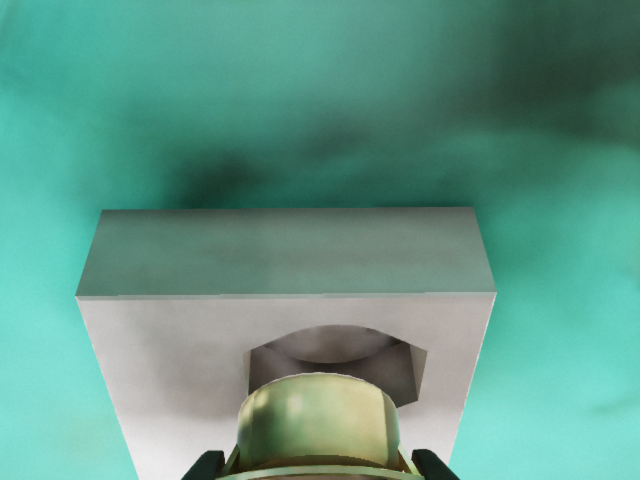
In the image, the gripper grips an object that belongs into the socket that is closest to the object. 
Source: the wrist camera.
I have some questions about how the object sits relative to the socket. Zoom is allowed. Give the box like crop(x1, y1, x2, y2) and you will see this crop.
crop(200, 140, 540, 480)
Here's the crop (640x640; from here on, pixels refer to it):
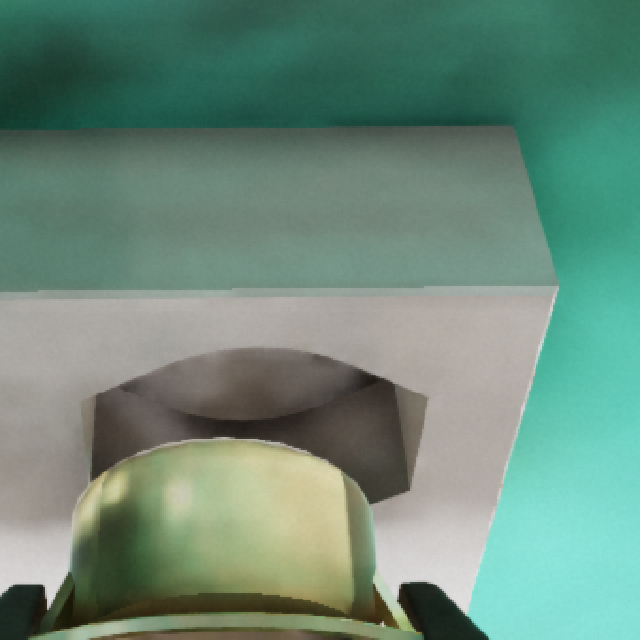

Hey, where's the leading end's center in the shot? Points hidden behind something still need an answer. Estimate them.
[221, 500]

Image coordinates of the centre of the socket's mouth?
[252, 448]

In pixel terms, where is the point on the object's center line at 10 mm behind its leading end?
[223, 608]

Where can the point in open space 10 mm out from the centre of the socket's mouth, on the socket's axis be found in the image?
[257, 546]

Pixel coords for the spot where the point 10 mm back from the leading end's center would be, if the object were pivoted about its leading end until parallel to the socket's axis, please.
[224, 603]

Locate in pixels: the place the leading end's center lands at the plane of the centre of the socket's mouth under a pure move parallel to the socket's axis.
[220, 462]

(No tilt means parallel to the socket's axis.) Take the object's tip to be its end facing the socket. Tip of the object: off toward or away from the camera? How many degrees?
Toward, 5°

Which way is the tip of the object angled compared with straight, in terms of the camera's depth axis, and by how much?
Toward the camera, 5°

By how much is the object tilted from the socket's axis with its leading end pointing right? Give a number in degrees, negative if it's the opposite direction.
1

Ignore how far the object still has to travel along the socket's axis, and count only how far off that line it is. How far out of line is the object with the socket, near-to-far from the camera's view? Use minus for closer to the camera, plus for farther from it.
+2.1 mm
